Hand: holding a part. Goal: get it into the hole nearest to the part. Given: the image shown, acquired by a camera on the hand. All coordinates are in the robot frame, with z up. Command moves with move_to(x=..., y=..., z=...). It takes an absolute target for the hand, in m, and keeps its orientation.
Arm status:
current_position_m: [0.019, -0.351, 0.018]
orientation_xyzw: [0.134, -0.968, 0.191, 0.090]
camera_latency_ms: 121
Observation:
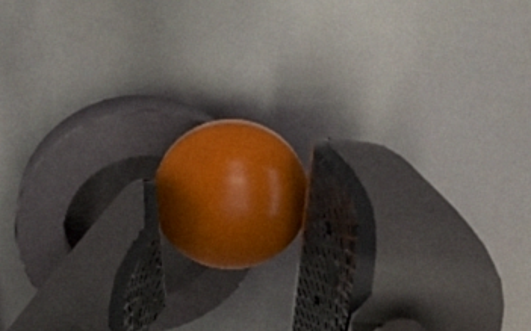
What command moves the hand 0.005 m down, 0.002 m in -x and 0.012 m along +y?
move_to(x=0.017, y=-0.339, z=0.013)
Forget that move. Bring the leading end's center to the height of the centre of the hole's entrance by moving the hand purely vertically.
move_to(x=0.019, y=-0.351, z=0.012)
